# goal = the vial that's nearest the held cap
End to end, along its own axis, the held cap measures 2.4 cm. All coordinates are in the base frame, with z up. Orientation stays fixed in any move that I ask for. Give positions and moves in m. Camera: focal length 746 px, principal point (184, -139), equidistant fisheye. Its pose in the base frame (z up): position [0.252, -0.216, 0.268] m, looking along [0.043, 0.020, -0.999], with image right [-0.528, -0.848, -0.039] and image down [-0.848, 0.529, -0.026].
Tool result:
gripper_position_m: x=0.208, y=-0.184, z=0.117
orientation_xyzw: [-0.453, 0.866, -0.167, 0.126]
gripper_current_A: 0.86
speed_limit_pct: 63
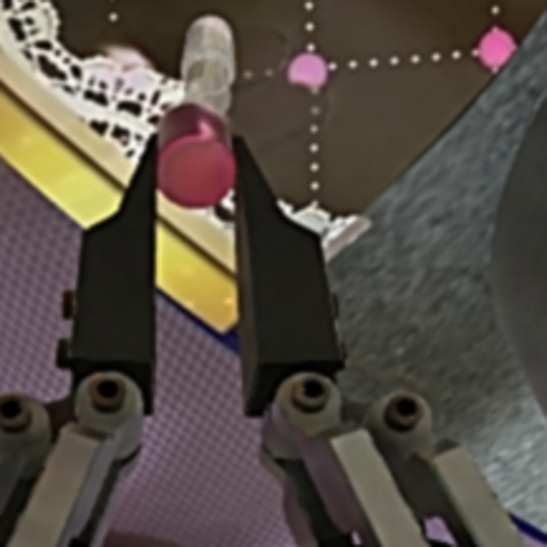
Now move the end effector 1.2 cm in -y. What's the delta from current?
x=0.000, y=-0.012, z=0.000
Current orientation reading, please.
[-0.453, 0.866, -0.167, 0.126]
